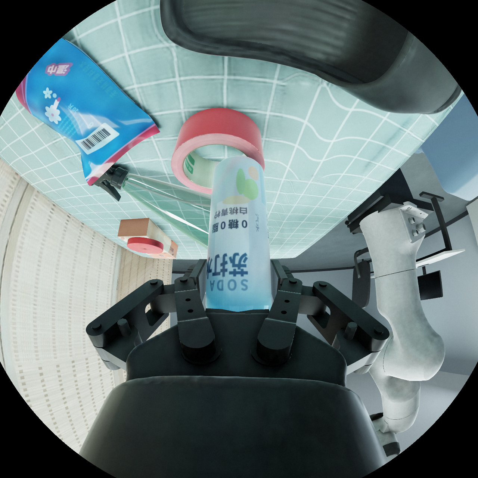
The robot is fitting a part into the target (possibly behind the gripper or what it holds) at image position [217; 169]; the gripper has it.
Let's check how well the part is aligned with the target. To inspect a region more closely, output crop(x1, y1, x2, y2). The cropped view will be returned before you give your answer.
crop(120, 70, 410, 360)
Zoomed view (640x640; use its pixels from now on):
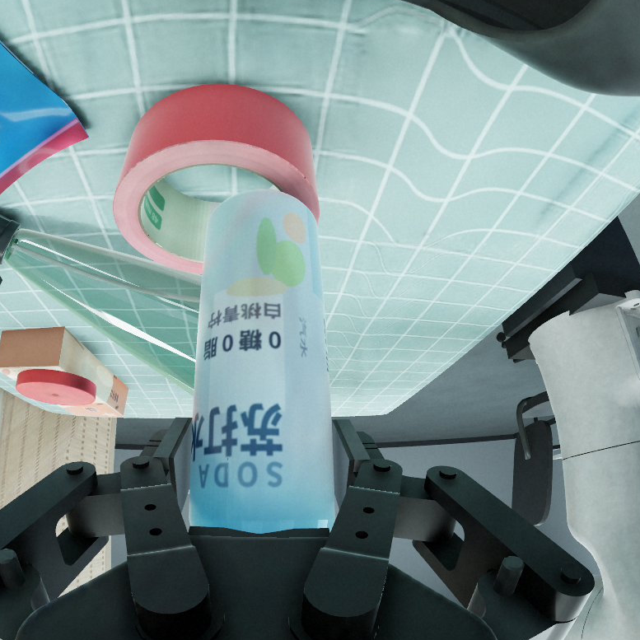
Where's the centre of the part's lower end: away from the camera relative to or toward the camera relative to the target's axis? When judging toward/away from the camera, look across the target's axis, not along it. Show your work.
Leading end at (262, 219), target at (215, 220)
Gap along the axis ≈ 2.5 mm
Pushed straight in, it lands at (262, 215)
Its miss has a component of 6.3 px toward the camera
Scale that way ≈ 1.32 px/mm
Offset = 6.3 / 1.32 = 4.8 mm
Final answer: toward
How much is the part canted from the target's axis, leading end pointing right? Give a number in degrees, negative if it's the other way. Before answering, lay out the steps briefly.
Leading end at (262, 219)
50 mm back along its center line: (261, 309)
If it were straight, that would be at (262, 311)
The difference has a component of 1.2 px left
At about 2.41 px/mm, that's 1.2 / 2.41 = 0.5 mm
Its back end leans asin(0.5 / 50) = 1° that way, so its leading end points right
Final answer: 1
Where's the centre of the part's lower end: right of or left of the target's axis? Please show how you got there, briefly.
Leading end at (262, 219), target at (215, 220)
Gap along the axis ≈ 2.5 mm
Pushed straight in, it lands at (262, 215)
Its miss has a component of 46.6 px right
Scale that way ≈ 2.07 px/mm
Offset = 46.6 / 2.07 = 22.5 mm
Final answer: right
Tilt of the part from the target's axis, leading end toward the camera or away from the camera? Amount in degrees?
away, 1 deg
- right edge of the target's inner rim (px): (290, 223)
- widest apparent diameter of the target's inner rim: 151 px
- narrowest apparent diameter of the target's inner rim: 97 px
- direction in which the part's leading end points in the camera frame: [0.00, -0.94, 0.35]
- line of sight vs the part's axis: 48 deg
